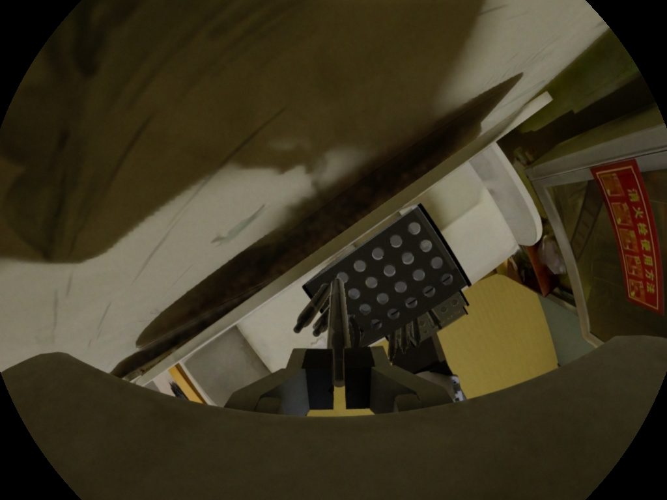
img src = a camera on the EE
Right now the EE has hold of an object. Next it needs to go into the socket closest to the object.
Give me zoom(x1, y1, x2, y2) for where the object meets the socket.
zoom(290, 220, 390, 320)
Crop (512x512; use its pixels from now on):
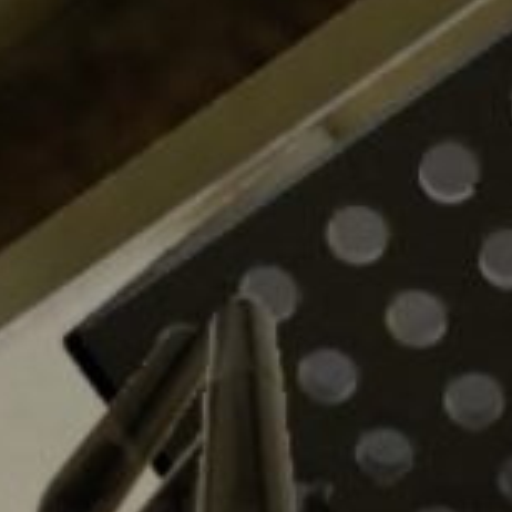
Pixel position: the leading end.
(242, 302)
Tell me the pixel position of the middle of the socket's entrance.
(268, 295)
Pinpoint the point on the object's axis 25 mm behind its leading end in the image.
(243, 343)
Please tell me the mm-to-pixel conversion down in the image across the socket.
5.2
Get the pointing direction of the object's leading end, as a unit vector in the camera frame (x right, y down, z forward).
[0.01, -0.14, 0.99]
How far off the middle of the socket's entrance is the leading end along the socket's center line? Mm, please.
15.7 mm
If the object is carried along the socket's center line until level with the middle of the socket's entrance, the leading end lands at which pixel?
(259, 282)
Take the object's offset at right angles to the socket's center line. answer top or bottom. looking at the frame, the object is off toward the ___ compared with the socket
top
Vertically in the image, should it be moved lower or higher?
Lower
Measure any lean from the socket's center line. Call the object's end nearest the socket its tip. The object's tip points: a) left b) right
a
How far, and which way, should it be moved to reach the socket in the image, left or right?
1.6 mm right
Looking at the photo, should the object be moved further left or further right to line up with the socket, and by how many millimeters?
Further right, 1.6 mm
